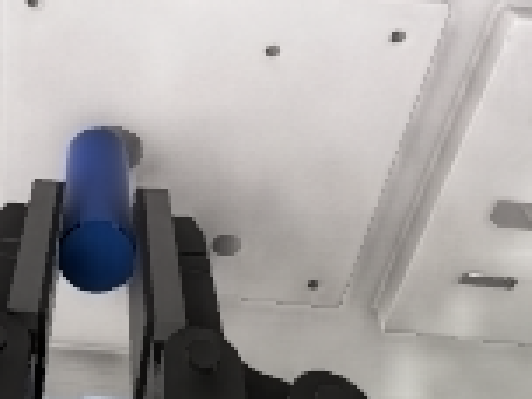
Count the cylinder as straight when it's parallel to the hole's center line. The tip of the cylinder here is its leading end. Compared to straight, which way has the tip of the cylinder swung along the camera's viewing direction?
Away from the camera

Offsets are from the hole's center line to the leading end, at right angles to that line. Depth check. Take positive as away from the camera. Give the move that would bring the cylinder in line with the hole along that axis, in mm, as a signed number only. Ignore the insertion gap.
+4

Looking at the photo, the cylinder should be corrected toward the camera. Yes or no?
No

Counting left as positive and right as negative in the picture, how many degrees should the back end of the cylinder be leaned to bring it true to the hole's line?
2°

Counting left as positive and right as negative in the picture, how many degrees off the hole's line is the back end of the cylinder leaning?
-2°

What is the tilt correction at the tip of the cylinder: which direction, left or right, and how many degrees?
Right, 2°

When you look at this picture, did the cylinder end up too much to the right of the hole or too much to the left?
left
